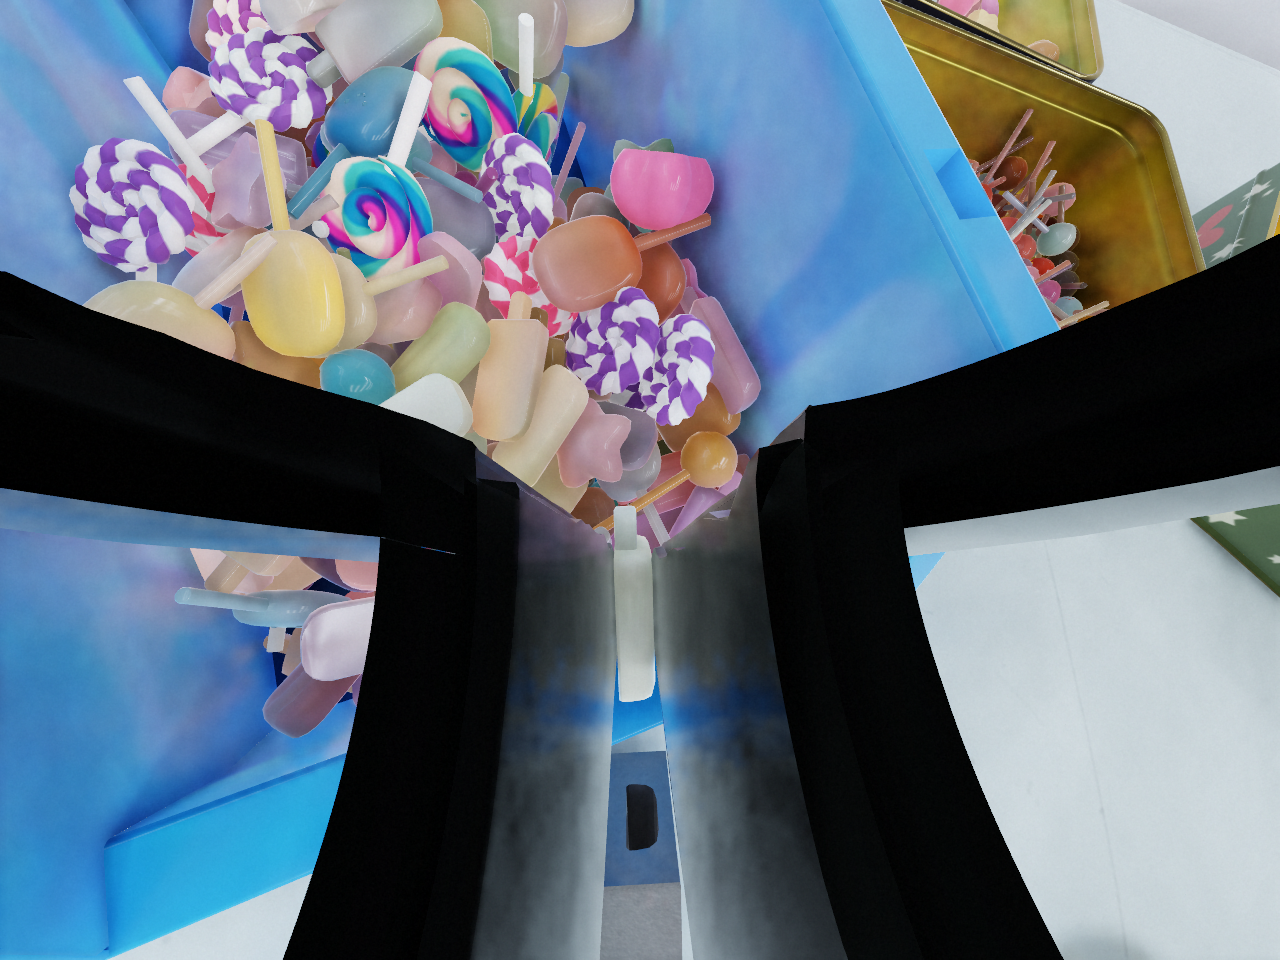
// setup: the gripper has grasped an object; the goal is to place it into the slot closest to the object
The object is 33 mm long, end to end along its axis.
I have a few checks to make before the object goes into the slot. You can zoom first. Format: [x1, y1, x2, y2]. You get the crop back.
[290, 300, 950, 960]
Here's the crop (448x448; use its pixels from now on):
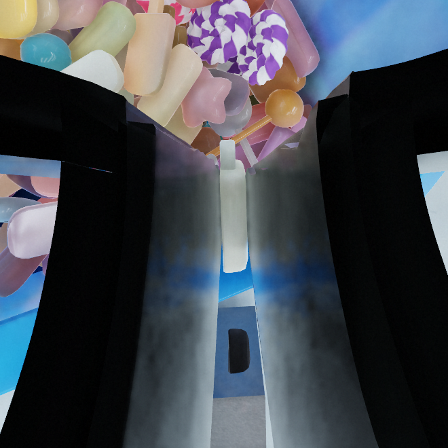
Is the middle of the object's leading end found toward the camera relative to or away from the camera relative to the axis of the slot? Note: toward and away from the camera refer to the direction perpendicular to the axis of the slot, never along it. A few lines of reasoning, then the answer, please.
Leading end at (234, 261), slot at (238, 349)
Gap along the axis ≈ 37.8 mm
Pushed straight in, it lands at (239, 380)
Its miss has a component of 31.3 px toward the camera
Scale that way ≈ 3.23 px/mm
Offset = 31.3 / 3.23 = 9.7 mm
So: Toward
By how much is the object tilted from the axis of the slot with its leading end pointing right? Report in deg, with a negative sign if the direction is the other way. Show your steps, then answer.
Leading end at (234, 261)
30 mm back along its center line: (231, 151)
If it were straight, that would be at (230, 149)
The difference has a component of 1.1 px right
At about 4.25 px/mm, that's 1.1 / 4.25 = 0.3 mm
Its rear end leans asin(0.3 / 30) = 1° that way, so its leading end points left
So: -1
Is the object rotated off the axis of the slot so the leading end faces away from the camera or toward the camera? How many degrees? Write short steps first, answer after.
If it were straight, the object would be seen about 54° from end-on
It's seen about 52° from end-on
Its rear end leans 54 - 52 = 2° toward the camera, so its leading end points away from the camera
So: Away, 2°
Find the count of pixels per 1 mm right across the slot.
3.2
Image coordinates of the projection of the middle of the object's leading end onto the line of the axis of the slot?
(234, 240)
